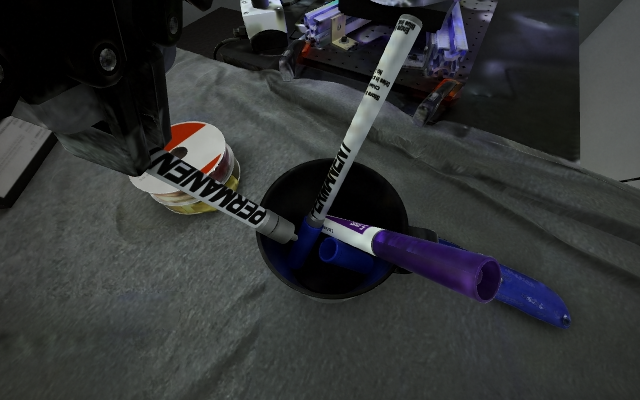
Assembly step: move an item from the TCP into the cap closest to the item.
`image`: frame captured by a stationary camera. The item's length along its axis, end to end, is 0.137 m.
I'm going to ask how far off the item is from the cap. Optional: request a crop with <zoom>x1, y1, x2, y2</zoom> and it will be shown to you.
<zoom>200, 180, 340, 320</zoom>
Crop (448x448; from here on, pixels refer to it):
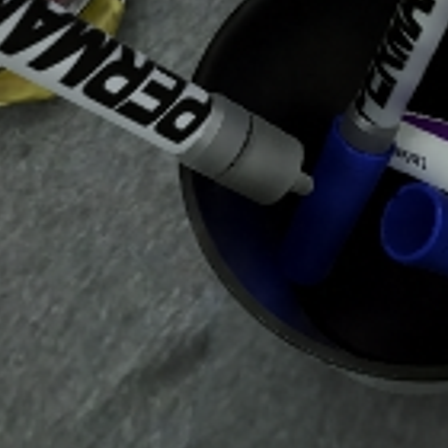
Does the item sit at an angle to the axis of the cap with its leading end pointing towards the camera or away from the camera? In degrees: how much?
towards, 4°
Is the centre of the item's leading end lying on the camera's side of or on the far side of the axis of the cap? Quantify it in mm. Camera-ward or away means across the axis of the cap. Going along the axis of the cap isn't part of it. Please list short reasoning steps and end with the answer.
Leading end at (311, 189), cap at (409, 221)
Gap along the axis ≈ 26.1 mm
Pushed straight in, it lands at (404, 225)
Its miss has a component of 3.8 px away from the camera
Scale that way ≈ 3.42 px/mm
Offset = 3.8 / 3.42 = 1.1 mm
So: far side, 1.1 mm
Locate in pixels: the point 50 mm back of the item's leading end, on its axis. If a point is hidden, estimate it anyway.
(57, 49)
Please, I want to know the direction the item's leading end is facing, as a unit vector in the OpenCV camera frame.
[0.68, 0.51, 0.53]
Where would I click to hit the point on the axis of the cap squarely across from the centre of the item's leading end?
(316, 184)
